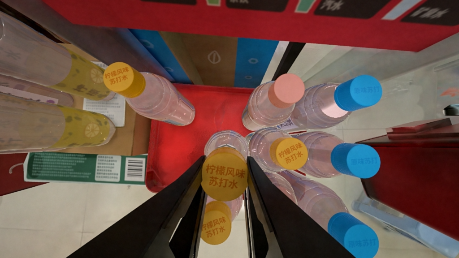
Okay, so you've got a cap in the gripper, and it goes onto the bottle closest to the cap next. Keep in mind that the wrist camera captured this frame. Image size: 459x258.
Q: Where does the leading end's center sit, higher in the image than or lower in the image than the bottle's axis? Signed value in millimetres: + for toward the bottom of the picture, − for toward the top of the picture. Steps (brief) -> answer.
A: Leading end at [225, 168], bottle at [225, 158]
Gap along the axis ≈ 29.0 mm
Pushed straight on, it lands at [226, 162]
Its miss has a component of 3.9 px toward the bottom of the picture
Scale that way ≈ 1.08 px/mm
Offset = 3.9 / 1.08 = 3.6 mm
Final answer: 3.6
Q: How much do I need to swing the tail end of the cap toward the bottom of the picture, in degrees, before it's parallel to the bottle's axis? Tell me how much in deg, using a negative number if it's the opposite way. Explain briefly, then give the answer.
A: Leading end at [225, 168]
10 mm back along its center line: [224, 172]
If it were straight, that would be at [225, 171]
The difference has a component of 1.4 px toward the bottom of the picture
At about 1.55 px/mm, that's 1.4 / 1.55 = 0.9 mm
Its tail end leans asin(0.9 / 10) = 5° that way, so its leading end points toward the top of the picture
Final answer: -5
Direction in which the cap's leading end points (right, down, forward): [0.00, -0.01, 1.00]
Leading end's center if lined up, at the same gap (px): [224, 163]
